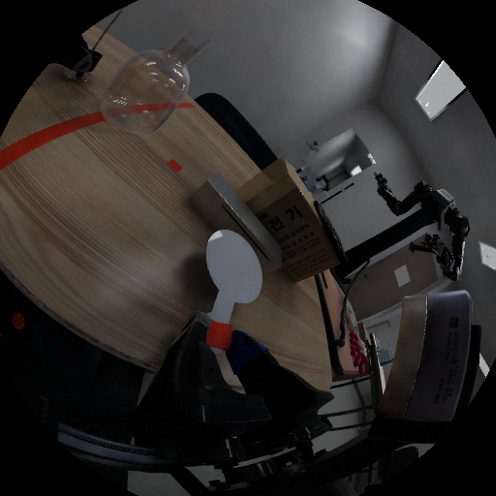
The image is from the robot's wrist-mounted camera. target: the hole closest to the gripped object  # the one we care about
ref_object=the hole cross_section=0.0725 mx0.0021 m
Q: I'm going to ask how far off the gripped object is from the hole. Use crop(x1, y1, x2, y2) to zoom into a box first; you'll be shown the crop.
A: crop(150, 150, 360, 360)
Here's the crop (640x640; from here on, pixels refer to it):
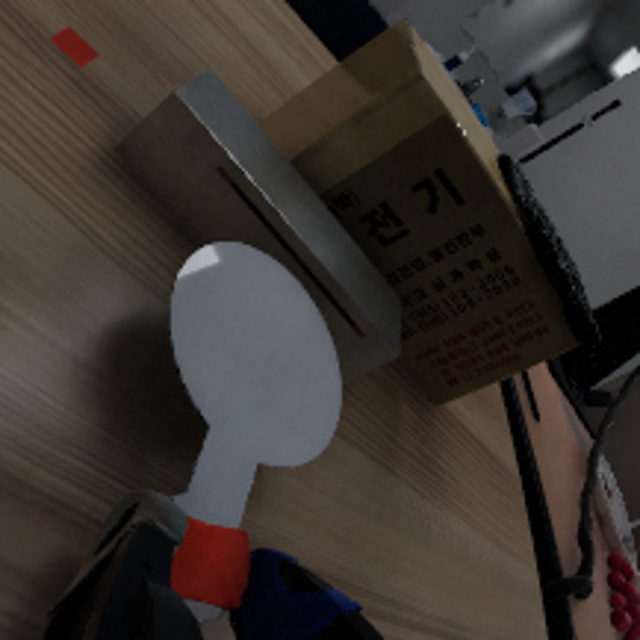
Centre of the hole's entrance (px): [295, 257]
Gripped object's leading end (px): [290, 274]
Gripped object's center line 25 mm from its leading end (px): [273, 324]
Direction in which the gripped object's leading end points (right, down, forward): [0.20, -0.66, 0.73]
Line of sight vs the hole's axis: 31 degrees
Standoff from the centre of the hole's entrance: 17.8 mm
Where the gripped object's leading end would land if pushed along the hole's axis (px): [299, 250]

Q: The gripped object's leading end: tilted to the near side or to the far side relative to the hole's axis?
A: Near side

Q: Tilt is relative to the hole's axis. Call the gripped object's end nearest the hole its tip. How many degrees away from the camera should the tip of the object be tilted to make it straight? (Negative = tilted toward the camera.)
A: 9°

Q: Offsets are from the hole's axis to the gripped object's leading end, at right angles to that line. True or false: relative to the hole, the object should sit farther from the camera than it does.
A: True

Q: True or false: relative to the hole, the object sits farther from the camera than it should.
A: False

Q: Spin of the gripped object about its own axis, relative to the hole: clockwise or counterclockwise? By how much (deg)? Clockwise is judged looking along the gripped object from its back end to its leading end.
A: 0 degrees

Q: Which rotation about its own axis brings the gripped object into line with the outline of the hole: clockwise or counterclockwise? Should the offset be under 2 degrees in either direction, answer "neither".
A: neither
